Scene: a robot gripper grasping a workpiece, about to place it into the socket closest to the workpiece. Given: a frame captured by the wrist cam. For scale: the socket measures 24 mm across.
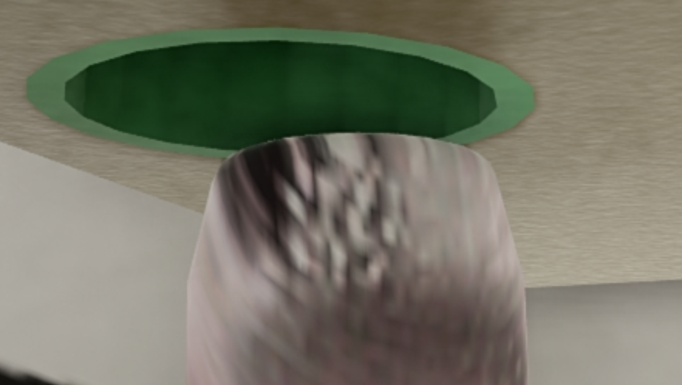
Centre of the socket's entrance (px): (280, 103)
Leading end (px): (353, 143)
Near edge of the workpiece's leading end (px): (357, 112)
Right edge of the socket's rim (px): (497, 107)
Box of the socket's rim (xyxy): [65, 40, 496, 153]
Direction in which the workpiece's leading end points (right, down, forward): [0.00, -0.95, 0.31]
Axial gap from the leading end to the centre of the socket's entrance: 1 mm
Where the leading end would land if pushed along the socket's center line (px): (354, 125)
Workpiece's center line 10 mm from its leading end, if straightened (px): (352, 316)

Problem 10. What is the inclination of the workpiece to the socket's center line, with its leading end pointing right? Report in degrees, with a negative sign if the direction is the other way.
-1

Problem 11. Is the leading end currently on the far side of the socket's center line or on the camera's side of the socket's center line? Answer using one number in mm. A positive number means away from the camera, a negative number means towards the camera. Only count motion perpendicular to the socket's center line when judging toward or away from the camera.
5

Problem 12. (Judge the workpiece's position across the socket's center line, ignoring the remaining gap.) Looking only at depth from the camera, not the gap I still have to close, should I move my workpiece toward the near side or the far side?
Toward the near side.

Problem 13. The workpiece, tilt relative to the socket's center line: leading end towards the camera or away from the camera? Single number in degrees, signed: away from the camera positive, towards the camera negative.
-1
